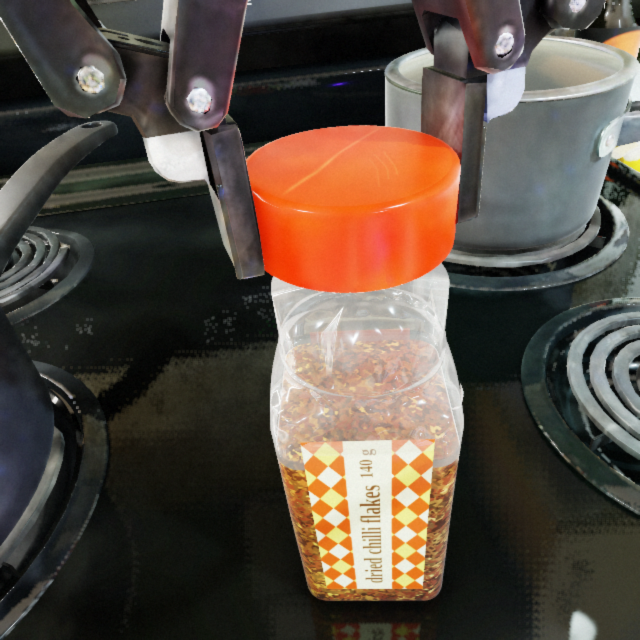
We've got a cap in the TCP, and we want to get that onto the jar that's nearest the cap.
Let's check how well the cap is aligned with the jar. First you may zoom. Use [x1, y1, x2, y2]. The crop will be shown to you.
[210, 90, 560, 440]
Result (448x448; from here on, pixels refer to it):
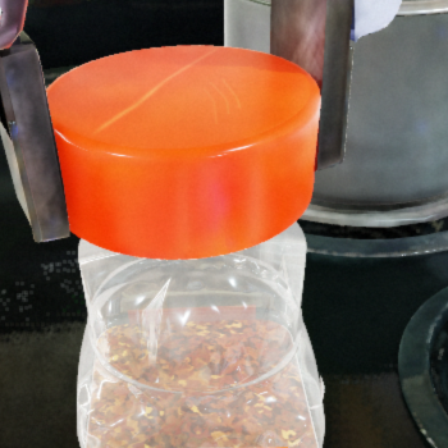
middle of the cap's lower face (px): (180, 186)
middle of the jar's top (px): (190, 241)
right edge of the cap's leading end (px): (312, 180)
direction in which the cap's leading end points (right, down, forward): [0.07, 0.78, 0.63]
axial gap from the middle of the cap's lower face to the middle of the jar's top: 11.1 mm
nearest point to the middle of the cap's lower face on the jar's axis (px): (188, 197)
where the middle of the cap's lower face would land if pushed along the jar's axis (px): (182, 229)
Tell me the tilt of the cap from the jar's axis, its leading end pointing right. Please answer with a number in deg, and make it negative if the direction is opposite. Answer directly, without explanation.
-0.5
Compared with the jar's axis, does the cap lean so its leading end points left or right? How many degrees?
left, 0.5°
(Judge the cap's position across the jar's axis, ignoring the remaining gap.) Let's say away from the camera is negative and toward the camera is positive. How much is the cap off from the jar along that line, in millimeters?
-4.8 mm
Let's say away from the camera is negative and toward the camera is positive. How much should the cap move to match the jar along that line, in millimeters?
+4.8 mm
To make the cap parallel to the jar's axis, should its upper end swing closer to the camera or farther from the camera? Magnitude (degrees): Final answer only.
farther, 0.5°
